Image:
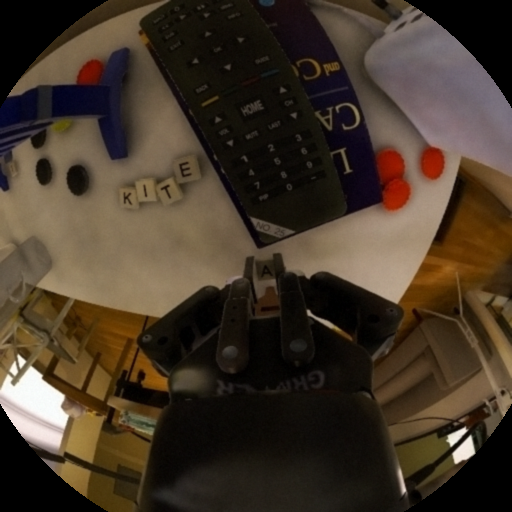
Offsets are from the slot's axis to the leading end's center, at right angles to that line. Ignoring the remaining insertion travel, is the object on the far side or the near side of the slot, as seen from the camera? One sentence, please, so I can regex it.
It is on the far side.
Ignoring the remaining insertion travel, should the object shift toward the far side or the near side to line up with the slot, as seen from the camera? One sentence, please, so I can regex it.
It should shift toward the near side.
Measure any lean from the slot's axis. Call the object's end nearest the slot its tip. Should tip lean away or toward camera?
away
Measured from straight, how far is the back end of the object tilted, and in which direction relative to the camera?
7.5°, away from the camera
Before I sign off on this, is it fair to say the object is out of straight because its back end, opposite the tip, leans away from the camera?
Yes
